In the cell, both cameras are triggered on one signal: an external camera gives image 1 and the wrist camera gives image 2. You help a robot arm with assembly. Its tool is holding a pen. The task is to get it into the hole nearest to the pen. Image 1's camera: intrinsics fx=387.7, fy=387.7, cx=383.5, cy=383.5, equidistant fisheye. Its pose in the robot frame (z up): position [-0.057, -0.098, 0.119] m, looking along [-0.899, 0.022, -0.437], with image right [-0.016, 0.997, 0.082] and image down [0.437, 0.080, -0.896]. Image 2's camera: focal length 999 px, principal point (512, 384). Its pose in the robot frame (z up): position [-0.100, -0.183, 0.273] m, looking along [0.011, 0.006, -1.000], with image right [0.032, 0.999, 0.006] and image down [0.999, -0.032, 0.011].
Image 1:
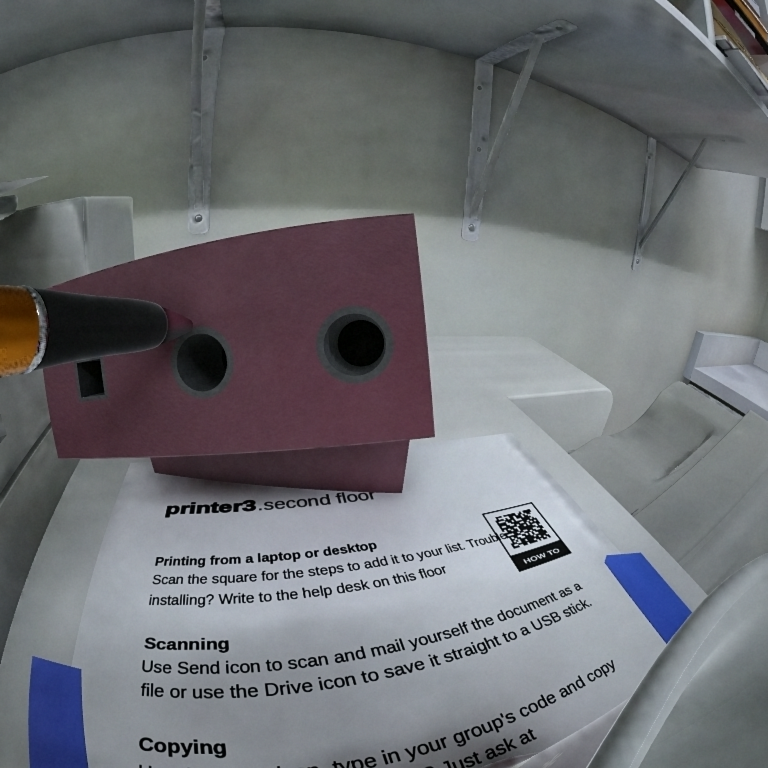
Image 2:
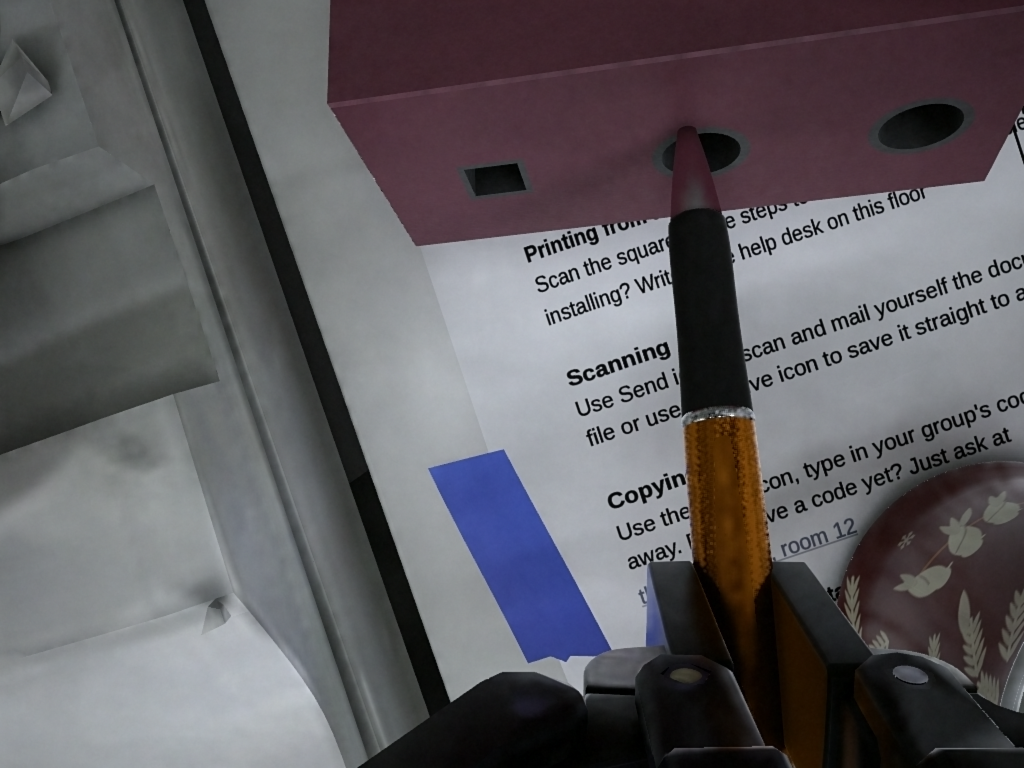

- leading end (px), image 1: (187, 325)
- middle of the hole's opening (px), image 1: (201, 362)
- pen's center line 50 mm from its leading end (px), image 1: (44, 328)
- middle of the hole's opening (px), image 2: (700, 154)
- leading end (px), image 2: (686, 130)
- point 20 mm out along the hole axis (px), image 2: (710, 248)
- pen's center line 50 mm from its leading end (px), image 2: (714, 390)
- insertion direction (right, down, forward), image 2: [-0.03, -0.95, 0.32]
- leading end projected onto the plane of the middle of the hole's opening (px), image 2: (686, 127)
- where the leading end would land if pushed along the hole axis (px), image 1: (188, 325)
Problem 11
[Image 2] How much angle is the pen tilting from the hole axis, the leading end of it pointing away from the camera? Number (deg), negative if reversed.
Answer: -1
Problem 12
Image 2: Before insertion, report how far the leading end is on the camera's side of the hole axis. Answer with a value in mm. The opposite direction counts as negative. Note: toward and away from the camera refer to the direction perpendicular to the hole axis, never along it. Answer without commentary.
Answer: +10.1
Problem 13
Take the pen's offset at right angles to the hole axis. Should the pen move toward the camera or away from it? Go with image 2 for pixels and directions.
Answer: away
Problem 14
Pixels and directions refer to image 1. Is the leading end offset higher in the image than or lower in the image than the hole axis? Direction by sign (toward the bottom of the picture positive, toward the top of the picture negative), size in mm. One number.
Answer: -9.8
